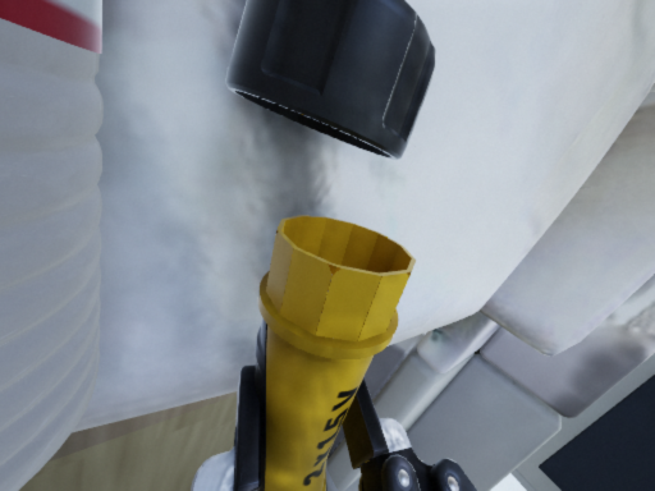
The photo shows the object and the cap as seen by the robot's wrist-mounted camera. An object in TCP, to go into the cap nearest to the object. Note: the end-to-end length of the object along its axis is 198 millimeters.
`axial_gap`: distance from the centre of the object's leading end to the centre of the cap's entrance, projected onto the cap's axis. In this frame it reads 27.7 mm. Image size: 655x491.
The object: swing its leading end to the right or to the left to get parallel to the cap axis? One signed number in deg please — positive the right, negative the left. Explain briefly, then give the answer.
Leading end at (346, 238)
50 mm back along its center line: (313, 351)
If it were straight, that would be at (299, 346)
The difference has a component of 14.6 px to the right
At about 2.45 px/mm, that's 14.6 / 2.45 = 6.0 mm
Its tail end leans asin(6.0 / 50) = 7° that way, so its leading end points to the left
Final answer: 7
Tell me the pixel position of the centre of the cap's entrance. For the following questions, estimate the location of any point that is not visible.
(318, 127)
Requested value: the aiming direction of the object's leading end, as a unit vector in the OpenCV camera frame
[0.24, -0.90, -0.36]
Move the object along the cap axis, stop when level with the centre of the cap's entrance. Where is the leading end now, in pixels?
(384, 154)
